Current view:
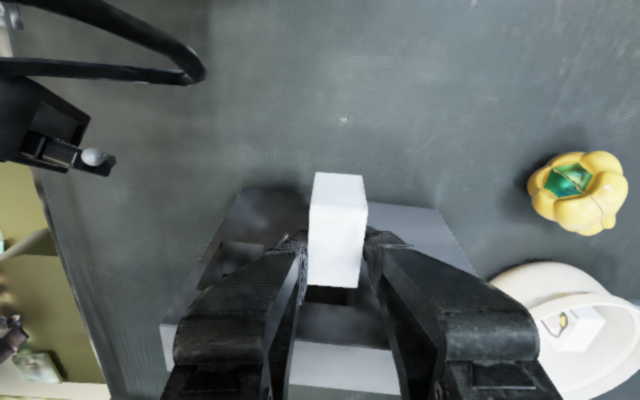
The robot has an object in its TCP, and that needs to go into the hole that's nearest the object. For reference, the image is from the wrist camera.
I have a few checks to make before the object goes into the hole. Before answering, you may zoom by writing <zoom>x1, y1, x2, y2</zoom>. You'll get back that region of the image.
<zoom>240, 140, 440, 340</zoom>
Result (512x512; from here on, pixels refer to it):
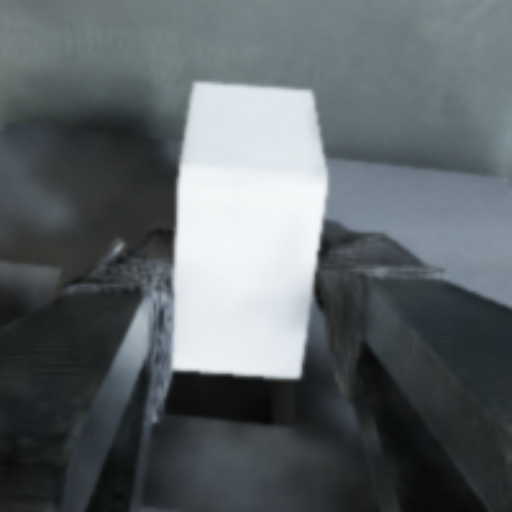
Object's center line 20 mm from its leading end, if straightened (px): (250, 221)
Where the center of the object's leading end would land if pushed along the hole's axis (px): (230, 346)
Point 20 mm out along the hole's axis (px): (244, 261)
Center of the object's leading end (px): (235, 311)
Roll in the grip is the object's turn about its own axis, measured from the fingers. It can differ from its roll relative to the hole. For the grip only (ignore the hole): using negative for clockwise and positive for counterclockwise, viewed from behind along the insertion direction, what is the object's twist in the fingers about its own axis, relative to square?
-3°
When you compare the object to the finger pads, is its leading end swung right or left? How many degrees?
4° left
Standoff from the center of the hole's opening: 8.6 mm
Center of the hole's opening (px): (231, 346)
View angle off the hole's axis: 50°
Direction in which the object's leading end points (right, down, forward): [-0.06, 0.89, 0.45]
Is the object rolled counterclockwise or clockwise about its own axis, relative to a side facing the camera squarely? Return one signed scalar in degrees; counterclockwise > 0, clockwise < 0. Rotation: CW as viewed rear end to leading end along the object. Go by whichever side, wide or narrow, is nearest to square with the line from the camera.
2
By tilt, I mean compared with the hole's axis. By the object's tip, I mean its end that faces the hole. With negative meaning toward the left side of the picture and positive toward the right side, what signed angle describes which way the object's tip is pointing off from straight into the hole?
+3°
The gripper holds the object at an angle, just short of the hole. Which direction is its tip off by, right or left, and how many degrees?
Right, 3 degrees
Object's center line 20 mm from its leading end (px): (244, 220)
